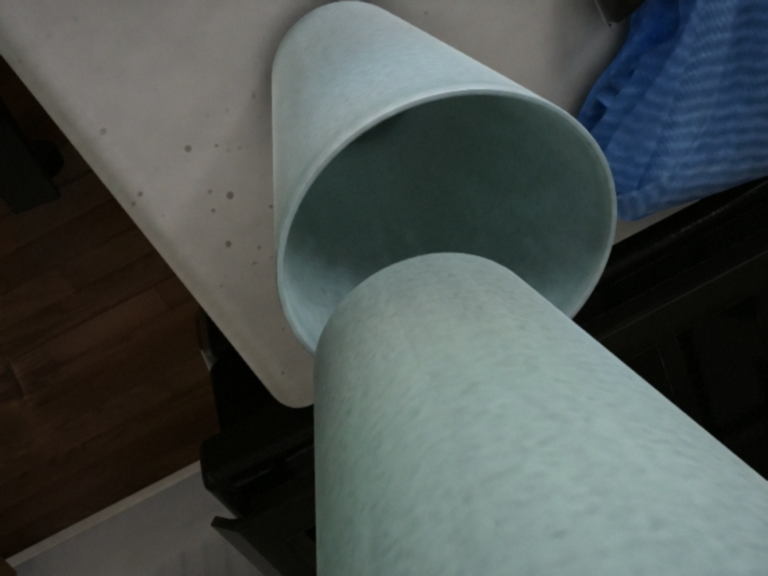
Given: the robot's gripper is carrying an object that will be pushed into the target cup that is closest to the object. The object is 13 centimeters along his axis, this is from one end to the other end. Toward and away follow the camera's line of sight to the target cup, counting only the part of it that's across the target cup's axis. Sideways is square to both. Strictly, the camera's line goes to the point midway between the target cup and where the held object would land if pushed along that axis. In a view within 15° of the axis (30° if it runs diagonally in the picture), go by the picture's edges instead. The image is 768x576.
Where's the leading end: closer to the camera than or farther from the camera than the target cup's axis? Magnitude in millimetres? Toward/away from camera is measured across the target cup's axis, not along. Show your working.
Leading end at [430, 355], target cup at [453, 258]
Gap along the axis ≈ 21.1 mm
Pushed straight in, it lands at [406, 304]
Its miss has a component of 18.9 px farther from the camera
Scale that way ≈ 3.09 px/mm
Offset = 18.9 / 3.09 = 6.1 mm
=> Farther, 6.1 mm
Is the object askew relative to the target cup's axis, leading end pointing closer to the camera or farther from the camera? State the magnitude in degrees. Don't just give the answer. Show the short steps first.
Leading end at [430, 355]
50 mm back along its center line: [501, 503]
If it were straight, that would be at [507, 522]
The difference has a component of 18.0 px closer to the camera
At about 3.27 px/mm, that's 18.0 / 3.27 = 5.5 mm
Its tail end leans asin(5.5 / 50) = 6° that way, so its leading end points farther from the camera
=> Farther, 6 degrees
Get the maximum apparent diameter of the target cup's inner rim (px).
344 px
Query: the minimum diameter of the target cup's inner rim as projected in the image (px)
271 px
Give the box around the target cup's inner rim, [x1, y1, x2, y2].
[284, 95, 609, 388]
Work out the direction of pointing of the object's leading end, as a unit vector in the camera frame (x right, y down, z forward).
[-0.21, -0.47, 0.86]
